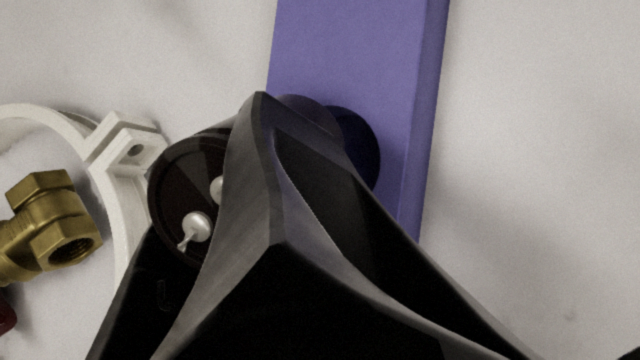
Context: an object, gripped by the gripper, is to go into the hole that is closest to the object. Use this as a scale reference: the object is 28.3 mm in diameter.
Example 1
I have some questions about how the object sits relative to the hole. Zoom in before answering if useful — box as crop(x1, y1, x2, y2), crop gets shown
crop(110, 20, 430, 340)
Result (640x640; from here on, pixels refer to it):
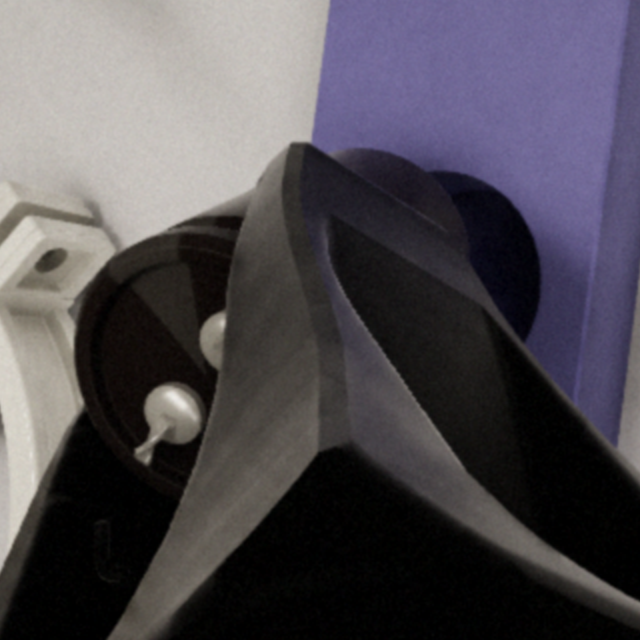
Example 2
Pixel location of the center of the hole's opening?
[431, 284]
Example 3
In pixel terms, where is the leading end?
[370, 251]
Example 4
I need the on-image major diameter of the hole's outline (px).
230 px
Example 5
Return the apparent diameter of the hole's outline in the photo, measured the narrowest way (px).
208 px
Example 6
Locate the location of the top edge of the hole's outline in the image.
[459, 172]
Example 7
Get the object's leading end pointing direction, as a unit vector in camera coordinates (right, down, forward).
[0.29, -0.30, 0.91]
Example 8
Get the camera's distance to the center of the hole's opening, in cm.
15.9 cm
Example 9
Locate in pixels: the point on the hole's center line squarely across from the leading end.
[399, 277]
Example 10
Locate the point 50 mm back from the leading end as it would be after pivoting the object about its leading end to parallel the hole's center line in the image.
[126, 186]
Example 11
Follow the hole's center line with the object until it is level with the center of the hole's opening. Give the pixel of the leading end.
[402, 260]
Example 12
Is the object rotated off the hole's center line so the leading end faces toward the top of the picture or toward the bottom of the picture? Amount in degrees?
up, 19 degrees
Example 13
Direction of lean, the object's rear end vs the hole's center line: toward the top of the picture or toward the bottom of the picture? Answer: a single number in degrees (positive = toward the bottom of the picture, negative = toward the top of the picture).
19
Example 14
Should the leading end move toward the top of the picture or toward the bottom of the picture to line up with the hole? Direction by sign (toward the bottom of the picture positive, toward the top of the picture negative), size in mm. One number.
2.4
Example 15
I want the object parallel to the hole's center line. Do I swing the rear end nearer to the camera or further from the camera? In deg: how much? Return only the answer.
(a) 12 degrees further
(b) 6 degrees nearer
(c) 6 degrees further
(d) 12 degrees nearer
a
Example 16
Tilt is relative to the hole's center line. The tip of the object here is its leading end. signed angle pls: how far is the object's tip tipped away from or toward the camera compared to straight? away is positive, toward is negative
+12°
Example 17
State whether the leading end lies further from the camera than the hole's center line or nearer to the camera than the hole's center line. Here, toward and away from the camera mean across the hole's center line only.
further
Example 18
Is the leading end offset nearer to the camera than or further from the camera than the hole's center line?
further
